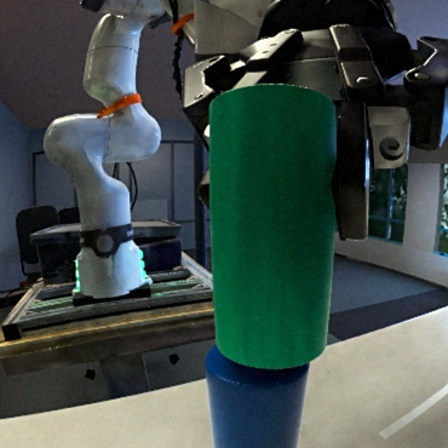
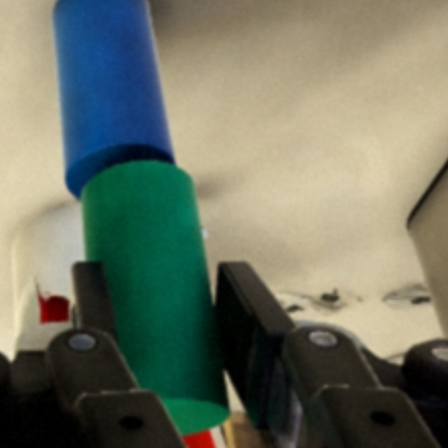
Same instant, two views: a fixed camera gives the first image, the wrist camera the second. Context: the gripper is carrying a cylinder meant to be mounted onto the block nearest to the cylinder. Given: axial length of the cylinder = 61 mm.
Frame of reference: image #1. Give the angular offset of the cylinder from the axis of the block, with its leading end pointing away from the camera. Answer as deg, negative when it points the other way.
-1
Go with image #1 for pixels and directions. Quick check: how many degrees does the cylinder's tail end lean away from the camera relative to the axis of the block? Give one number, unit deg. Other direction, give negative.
1
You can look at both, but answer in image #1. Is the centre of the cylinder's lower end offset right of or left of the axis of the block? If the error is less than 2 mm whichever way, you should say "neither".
right
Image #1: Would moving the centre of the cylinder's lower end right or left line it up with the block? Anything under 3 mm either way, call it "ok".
left
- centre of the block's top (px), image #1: [257, 356]
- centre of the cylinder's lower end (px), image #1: [271, 341]
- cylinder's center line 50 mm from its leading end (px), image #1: [272, 146]
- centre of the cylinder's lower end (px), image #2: [137, 193]
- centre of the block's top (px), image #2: [120, 178]
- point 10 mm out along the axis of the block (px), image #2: [124, 209]
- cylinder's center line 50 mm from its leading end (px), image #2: [157, 375]
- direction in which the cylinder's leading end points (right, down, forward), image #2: [-0.03, -0.88, 0.48]
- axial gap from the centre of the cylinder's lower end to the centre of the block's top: 0.53 cm
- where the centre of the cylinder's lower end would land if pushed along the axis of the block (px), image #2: [134, 176]
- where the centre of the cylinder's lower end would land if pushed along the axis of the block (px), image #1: [270, 358]
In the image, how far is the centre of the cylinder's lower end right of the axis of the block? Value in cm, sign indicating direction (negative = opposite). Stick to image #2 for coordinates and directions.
0.38
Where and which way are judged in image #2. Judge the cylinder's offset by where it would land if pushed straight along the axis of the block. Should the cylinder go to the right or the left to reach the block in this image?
The left
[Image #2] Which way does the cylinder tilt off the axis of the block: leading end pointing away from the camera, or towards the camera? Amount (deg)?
0 degrees
